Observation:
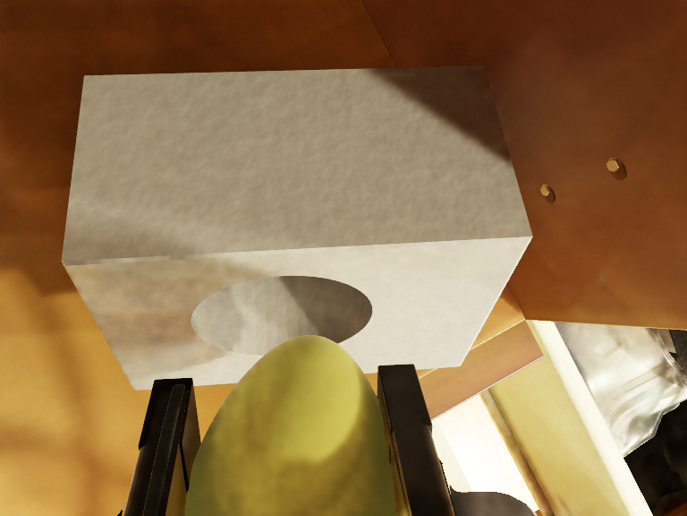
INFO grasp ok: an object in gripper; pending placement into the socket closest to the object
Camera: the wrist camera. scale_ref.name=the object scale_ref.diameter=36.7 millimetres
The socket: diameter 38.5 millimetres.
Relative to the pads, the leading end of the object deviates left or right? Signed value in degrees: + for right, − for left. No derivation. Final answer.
9
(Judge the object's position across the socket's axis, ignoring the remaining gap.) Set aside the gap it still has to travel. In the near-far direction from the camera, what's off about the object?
It's too near the camera.
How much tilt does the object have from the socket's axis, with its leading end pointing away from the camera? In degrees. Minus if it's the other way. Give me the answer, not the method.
3
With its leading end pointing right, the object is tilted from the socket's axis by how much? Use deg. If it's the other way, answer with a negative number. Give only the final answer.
11
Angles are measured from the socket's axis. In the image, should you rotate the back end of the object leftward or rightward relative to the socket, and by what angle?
Rightward, 11°
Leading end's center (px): [315, 339]
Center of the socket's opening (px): [283, 320]
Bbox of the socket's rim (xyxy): [191, 275, 372, 355]
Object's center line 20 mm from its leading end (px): [302, 438]
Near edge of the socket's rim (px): [278, 276]
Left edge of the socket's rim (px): [192, 327]
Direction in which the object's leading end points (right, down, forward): [0.09, -0.82, 0.56]
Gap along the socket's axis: 8.8 mm
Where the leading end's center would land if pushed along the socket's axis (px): [311, 300]
